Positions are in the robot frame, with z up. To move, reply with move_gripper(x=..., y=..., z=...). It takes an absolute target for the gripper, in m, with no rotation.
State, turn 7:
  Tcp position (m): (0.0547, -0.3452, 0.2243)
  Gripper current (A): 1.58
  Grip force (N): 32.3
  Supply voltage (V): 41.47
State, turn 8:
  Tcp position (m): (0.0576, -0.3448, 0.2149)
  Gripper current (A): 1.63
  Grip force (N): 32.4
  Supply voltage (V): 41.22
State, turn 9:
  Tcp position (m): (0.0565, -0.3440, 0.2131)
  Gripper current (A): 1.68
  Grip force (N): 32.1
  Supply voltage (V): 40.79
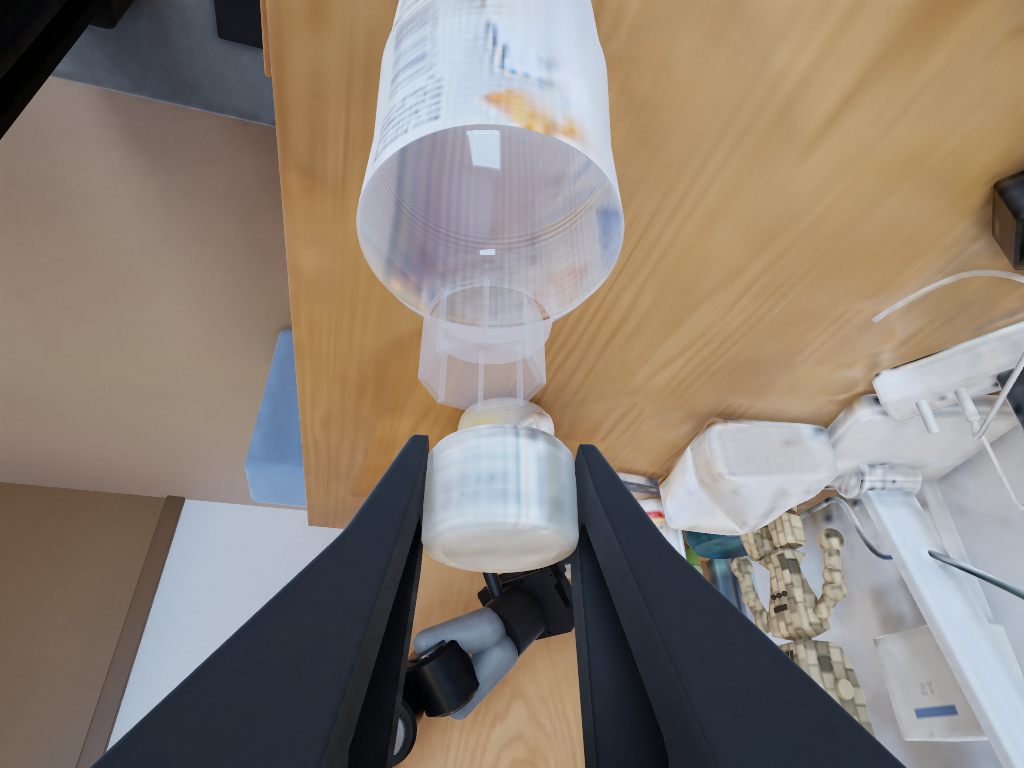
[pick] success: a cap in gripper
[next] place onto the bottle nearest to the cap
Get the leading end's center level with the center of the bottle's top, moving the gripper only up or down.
move_gripper(x=0.0565, y=-0.3440, z=0.2043)
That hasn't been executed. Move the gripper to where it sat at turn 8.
move_gripper(x=0.0576, y=-0.3448, z=0.2149)
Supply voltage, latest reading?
40.79 V
